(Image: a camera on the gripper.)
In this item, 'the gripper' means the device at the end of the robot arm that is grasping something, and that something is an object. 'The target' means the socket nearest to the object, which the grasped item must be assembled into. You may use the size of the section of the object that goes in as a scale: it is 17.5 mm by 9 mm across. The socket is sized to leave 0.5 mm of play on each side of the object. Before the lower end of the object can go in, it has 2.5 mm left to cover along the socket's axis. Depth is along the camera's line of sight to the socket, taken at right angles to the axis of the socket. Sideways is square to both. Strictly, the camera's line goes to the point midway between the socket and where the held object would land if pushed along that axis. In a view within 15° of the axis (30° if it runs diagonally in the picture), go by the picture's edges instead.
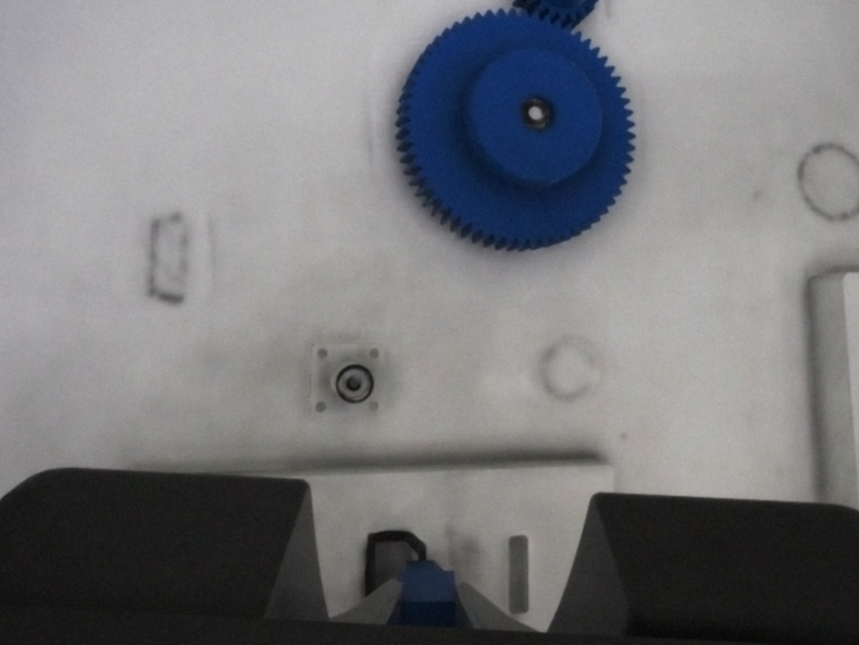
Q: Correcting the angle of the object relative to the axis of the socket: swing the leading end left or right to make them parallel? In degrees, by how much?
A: left, 13°
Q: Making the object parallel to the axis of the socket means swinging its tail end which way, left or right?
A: right
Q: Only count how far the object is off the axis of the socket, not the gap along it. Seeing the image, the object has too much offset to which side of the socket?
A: The right
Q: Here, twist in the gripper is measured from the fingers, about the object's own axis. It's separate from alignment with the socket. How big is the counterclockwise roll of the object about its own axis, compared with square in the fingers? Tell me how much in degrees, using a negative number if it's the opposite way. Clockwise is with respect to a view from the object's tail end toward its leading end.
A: 3
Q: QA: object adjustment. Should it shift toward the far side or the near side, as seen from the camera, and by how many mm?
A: Near side, 5.9 mm
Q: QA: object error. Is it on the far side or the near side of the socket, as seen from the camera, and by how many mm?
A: Far side, 5.9 mm
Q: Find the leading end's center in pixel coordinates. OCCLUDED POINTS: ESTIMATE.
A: x=427, y=600
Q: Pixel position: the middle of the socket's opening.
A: x=396, y=584
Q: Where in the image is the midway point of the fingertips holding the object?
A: x=424, y=599
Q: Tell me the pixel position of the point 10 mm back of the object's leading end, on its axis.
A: x=427, y=621
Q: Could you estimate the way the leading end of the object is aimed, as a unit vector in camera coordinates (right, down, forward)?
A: [0.00, 0.07, 1.00]
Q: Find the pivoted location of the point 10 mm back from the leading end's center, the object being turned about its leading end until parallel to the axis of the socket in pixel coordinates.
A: x=437, y=617
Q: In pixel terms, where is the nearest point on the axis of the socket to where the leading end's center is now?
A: x=398, y=588
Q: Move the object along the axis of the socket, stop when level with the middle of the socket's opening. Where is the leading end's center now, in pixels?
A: x=425, y=596
